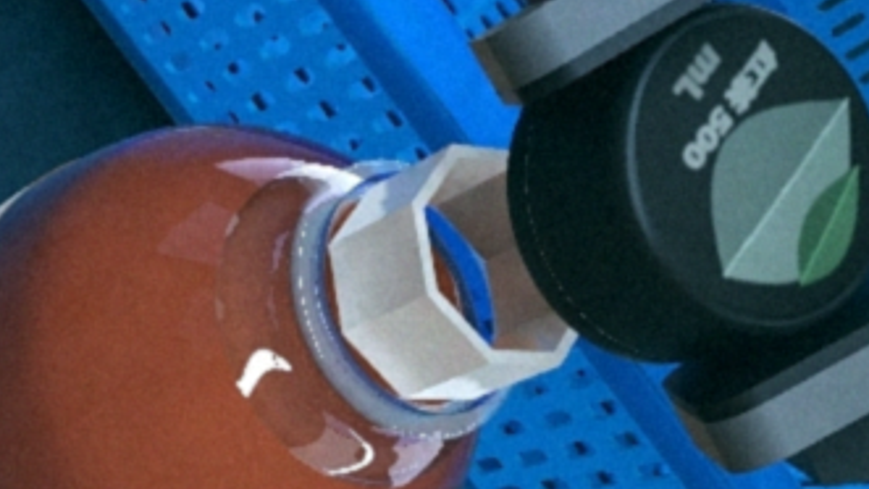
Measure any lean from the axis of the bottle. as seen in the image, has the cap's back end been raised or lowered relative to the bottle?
it's been lowered.
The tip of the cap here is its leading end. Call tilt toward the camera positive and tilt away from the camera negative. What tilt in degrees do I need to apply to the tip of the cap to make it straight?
+13°
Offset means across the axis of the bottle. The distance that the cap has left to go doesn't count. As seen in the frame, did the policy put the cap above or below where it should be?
Below
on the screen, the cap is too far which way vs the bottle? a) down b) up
a
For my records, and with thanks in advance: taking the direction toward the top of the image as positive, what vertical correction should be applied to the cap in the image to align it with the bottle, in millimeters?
+0.8 mm
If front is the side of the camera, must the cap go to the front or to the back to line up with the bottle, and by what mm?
To the back, 4.0 mm.
